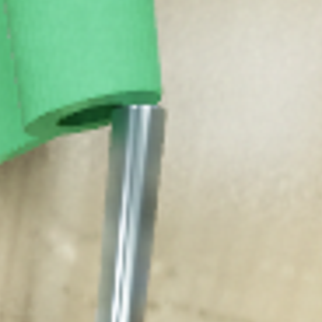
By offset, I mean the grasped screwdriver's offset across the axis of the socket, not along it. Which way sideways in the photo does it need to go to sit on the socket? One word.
left

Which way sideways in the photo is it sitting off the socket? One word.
right

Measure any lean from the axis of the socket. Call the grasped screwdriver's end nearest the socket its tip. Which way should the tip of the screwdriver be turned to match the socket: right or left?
Left

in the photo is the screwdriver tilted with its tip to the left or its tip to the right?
right
